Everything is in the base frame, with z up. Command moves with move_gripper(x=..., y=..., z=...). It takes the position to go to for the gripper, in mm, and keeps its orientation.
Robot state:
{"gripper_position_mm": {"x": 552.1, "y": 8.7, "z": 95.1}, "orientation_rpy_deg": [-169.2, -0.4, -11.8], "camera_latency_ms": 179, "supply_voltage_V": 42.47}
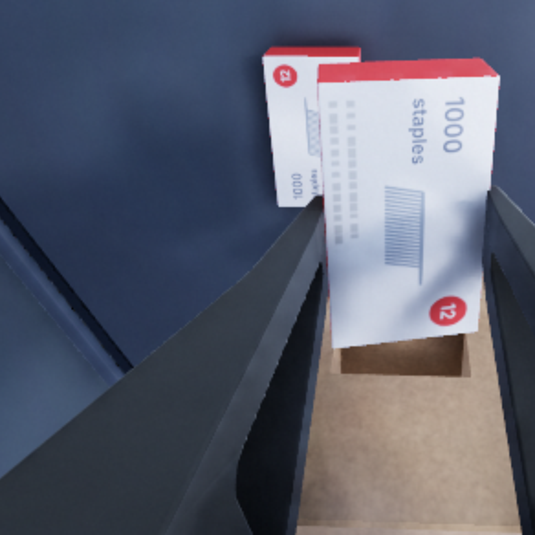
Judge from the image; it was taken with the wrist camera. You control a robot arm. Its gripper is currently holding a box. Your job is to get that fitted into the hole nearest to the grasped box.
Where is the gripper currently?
{"x": 552.1, "y": 8.7, "z": 95.1}
